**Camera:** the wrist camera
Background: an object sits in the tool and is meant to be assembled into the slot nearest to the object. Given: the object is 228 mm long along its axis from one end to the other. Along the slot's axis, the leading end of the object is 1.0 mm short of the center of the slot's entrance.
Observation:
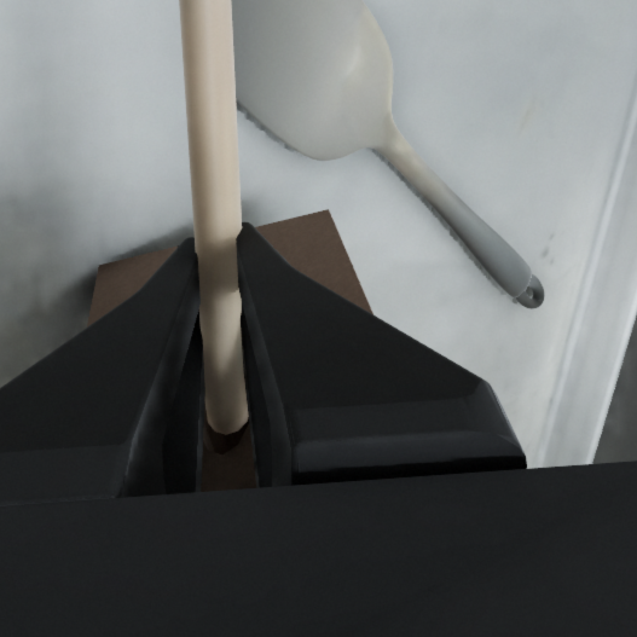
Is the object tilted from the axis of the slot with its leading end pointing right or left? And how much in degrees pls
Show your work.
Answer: Leading end at [228, 415]
50 mm back along its center line: [215, 177]
If it were straight, that would be at [159, 209]
The difference has a component of 65.0 px right
At about 5.71 px/mm, that's 65.0 / 5.71 = 11.4 mm
Its rear end leans asin(11.4 / 50) = 13° that way, so its leading end points left
=> 13° left
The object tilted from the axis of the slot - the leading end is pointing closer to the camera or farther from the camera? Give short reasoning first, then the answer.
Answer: If it were straight, the object would be seen about 44° from end-on
It's seen about 56° from end-on
Its rear end leans 56 - 44 = 12° farther from the camera, so its leading end points closer to the camera
=> closer
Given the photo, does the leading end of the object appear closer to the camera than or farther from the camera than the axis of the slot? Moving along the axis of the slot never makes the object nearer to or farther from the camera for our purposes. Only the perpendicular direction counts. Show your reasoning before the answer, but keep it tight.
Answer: Leading end at [228, 415], slot at [226, 399]
Gap along the axis ≈ 1.0 mm
Pushed straight in, it lands at [229, 418]
Its miss has a component of 18.6 px closer to the camera
Scale that way ≈ 3.61 px/mm
Offset = 18.6 / 3.61 = 5.2 mm
=> closer
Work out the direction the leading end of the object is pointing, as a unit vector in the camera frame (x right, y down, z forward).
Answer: [0.04, 0.97, 0.25]
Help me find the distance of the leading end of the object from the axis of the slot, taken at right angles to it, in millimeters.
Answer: 5.2
